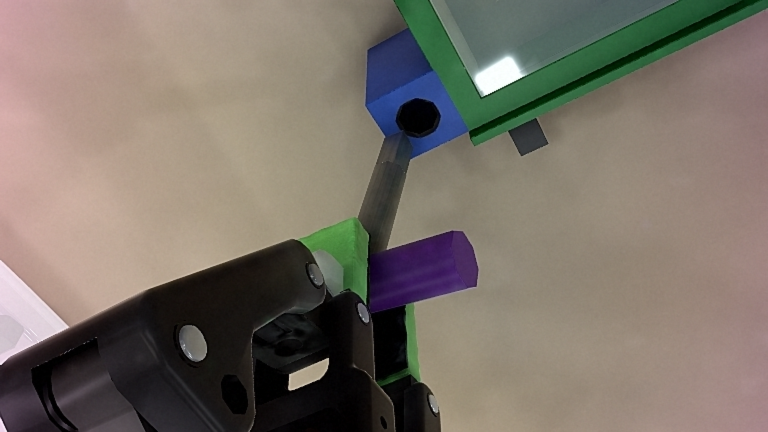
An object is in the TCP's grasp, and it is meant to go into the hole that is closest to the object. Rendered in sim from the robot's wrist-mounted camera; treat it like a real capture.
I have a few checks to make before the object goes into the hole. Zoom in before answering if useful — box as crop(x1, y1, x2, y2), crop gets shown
crop(340, 100, 460, 220)
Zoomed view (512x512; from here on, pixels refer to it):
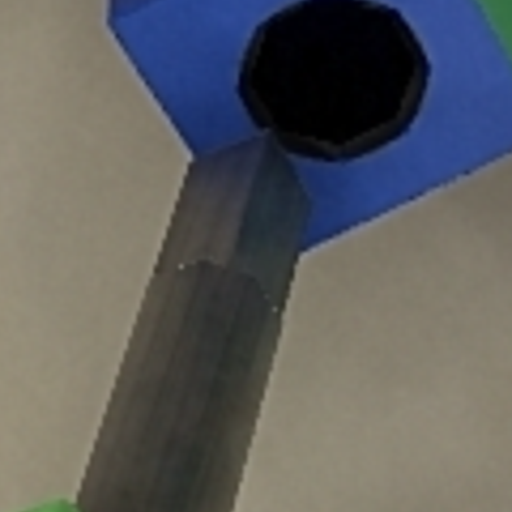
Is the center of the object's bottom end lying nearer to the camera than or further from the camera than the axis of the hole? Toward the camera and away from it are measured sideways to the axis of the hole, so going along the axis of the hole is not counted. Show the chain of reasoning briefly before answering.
Leading end at (256, 164), hole at (333, 79)
Gap along the axis ≈ 3.9 mm
Pushed straight in, it lands at (255, 141)
Its miss has a component of 56.9 px further from the camera
Scale that way ≈ 10.39 px/mm
Offset = 56.9 / 10.39 = 5.5 mm
Answer: further
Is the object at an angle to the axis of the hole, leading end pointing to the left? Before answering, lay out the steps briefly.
Leading end at (256, 164)
30 mm back along its center line: (190, 385)
If it were straight, that would be at (265, 366)
The difference has a component of 77.4 px to the left
At about 13.15 px/mm, that's 77.4 / 13.15 = 5.9 mm
Its back end leans asin(5.9 / 30) = 11° that way, so its leading end points to the right
Answer: no
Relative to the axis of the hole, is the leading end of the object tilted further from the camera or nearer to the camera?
nearer
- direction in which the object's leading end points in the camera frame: [0.19, -0.65, 0.74]
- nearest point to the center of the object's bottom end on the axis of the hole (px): (335, 101)
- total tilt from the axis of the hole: 12°
